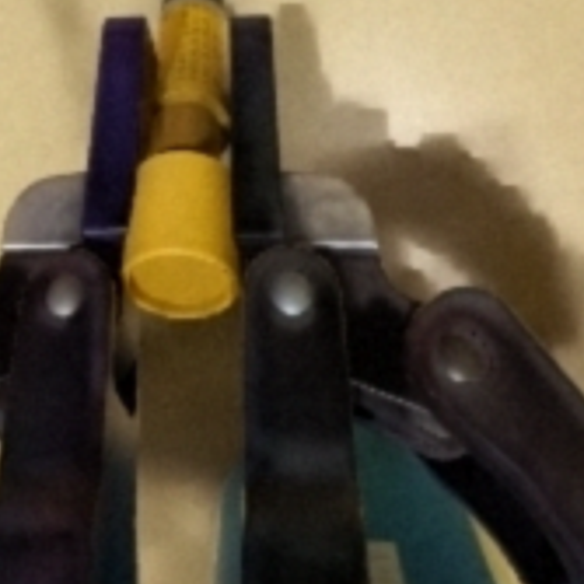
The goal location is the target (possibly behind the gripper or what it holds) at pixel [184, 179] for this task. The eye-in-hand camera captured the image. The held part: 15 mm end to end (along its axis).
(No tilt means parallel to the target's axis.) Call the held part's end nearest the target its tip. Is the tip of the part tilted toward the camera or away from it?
toward

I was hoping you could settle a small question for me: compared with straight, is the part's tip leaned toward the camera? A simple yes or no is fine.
Yes

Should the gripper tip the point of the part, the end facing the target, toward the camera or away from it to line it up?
Away from it

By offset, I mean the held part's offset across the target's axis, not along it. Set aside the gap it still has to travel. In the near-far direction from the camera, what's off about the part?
It's too near the camera.
